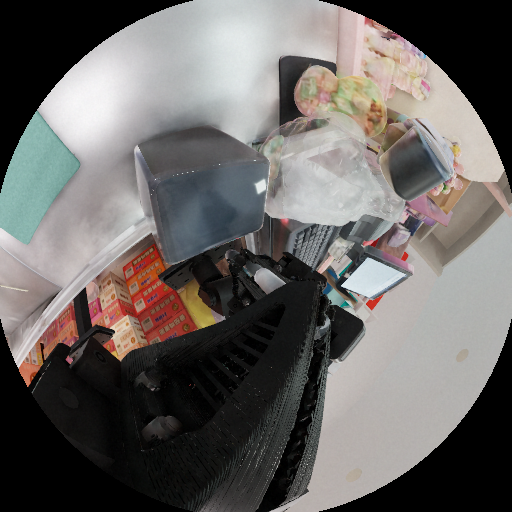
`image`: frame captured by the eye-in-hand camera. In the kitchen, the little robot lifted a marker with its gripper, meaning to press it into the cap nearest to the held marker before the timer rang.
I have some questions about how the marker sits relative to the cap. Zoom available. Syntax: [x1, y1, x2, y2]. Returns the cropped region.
[220, 210, 320, 310]
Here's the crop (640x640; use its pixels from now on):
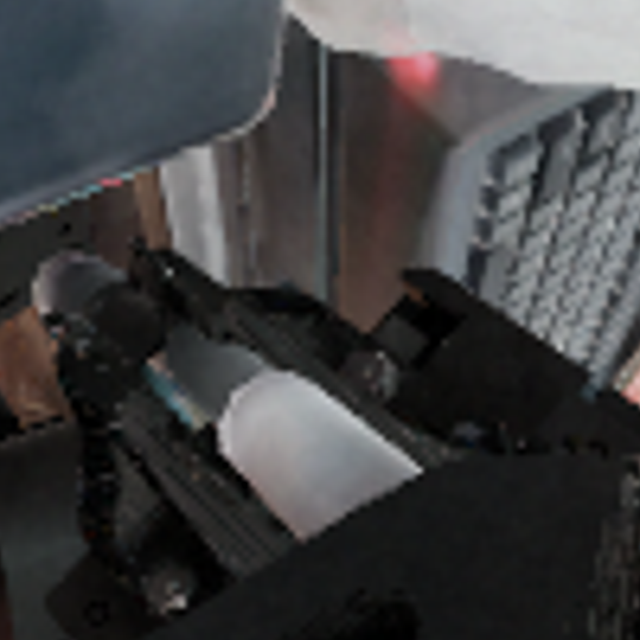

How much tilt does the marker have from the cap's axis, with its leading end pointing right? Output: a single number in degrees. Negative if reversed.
3

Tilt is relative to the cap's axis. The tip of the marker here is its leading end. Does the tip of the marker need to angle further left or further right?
Further left

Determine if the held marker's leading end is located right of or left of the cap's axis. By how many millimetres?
right, 6.0 mm

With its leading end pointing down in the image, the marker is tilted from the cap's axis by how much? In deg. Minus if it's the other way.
-3

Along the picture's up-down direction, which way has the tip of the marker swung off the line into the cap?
Upward
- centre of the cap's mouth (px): [125, 328]
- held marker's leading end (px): [196, 352]
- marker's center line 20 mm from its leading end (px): [256, 409]
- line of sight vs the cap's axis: 21°
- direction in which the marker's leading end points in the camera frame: [-0.31, -0.23, 0.92]
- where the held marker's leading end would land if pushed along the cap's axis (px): [174, 338]
